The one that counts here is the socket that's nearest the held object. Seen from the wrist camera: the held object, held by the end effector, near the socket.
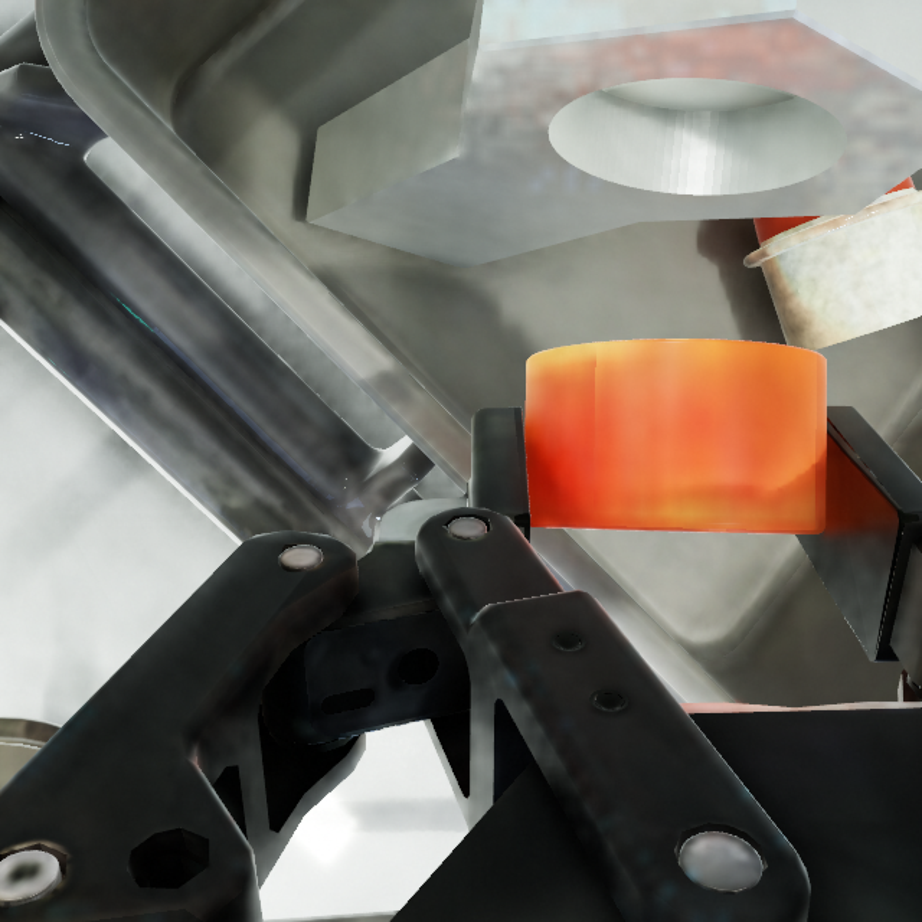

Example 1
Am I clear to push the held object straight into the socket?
Not yet. Swing the held object's tail end 5 degrees left and 3 degrees towards the camera, pivoting on its leading end. Move the held object 2 mm away from the camera. Then guide it straight in.
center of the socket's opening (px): (693, 143)
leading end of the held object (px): (672, 361)
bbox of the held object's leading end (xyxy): [526, 337, 826, 379]
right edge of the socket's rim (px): (845, 150)
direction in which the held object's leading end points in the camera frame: [0.02, -1.00, 0.05]
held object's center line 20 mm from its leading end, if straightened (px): (659, 497)
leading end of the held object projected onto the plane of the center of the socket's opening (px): (694, 138)
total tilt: 6 degrees
